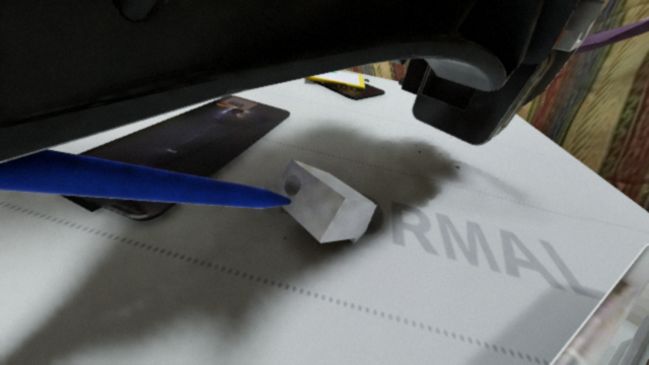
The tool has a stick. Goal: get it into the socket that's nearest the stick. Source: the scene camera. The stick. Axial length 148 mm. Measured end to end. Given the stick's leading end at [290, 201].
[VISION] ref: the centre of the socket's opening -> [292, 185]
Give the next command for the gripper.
Move the stick 6.0 mm toward the top of the picture and 4.9 mm away from the viewer. Then slide it straight in.
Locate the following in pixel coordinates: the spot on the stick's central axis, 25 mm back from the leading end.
[225, 193]
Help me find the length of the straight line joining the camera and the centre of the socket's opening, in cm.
8.4 cm
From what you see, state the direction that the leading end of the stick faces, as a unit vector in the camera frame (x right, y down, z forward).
[0.53, 0.16, 0.84]
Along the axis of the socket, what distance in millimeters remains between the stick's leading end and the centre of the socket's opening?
5.1 mm
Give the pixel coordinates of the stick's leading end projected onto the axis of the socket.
[283, 183]
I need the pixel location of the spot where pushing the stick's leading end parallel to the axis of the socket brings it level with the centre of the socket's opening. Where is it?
[299, 202]
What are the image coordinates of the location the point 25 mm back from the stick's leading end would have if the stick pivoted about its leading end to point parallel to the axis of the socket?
[224, 193]
